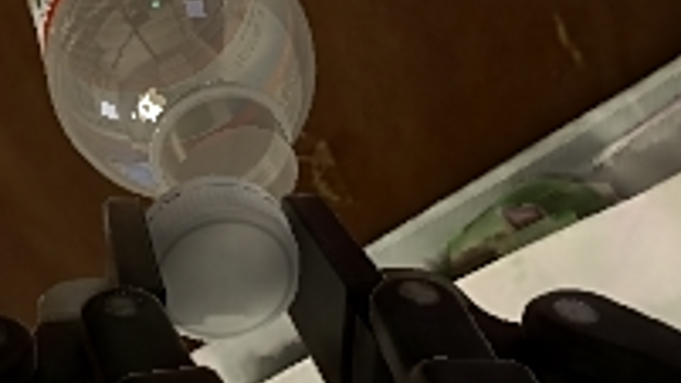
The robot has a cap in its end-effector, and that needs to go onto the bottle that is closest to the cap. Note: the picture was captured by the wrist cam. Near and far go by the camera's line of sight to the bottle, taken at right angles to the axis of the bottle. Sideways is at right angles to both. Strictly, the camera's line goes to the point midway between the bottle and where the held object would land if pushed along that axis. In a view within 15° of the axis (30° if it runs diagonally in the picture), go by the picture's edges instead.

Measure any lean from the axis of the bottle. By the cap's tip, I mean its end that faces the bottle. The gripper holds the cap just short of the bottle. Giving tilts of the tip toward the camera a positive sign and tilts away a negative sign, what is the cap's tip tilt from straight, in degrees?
-9°
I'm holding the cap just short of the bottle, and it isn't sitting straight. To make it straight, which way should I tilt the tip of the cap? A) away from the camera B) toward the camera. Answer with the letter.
B
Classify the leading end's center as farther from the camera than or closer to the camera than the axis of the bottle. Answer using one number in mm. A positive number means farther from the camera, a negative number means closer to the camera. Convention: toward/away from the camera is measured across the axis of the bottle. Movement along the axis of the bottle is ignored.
3
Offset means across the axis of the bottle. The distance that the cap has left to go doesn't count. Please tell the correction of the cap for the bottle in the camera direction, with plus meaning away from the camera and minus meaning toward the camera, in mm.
-3 mm
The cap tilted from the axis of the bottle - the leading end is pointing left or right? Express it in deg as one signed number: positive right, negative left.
2
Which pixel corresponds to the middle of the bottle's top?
(236, 180)
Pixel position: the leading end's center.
(211, 243)
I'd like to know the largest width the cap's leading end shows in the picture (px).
156 px
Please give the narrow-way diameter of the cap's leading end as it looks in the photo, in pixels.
132 px
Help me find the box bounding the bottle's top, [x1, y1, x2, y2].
[173, 125, 298, 231]
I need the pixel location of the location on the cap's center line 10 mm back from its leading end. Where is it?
(222, 274)
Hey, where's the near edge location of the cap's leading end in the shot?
(182, 181)
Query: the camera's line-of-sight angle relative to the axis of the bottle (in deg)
39 degrees
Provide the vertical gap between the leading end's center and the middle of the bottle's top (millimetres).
10 mm
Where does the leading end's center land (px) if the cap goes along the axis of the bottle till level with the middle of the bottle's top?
(197, 210)
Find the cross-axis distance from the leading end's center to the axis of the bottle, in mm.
10 mm
